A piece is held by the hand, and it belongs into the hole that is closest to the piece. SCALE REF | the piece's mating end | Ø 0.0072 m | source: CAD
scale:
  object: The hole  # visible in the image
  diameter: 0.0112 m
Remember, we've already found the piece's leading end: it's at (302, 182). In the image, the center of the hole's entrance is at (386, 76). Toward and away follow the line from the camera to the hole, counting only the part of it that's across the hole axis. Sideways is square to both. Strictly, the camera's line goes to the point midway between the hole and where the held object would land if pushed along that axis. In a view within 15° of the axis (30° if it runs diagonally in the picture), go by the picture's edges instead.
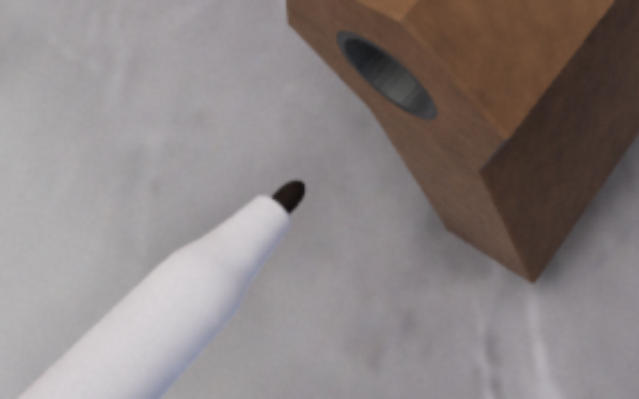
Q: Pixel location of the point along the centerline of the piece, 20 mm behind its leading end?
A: (145, 344)
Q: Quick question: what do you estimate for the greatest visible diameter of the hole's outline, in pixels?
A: 109 px
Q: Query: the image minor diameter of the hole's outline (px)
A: 31 px
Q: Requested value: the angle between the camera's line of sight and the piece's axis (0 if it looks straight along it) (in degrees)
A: 70 degrees
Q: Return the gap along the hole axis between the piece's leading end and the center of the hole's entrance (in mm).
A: 13.1 mm
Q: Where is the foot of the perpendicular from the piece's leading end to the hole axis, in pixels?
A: (300, 175)
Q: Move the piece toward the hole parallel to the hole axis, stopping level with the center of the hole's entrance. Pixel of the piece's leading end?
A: (386, 86)
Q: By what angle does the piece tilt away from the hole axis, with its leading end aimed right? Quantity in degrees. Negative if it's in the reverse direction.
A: 3
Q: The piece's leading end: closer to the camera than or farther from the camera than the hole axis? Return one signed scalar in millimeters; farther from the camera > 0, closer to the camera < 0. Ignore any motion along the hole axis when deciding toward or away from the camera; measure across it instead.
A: 2.7
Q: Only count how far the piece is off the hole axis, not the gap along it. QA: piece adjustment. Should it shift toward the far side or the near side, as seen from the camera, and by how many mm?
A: Near side, 2.7 mm
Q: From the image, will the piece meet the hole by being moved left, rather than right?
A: Yes
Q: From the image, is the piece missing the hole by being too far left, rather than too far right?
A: No
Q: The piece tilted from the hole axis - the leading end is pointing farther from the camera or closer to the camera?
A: Farther
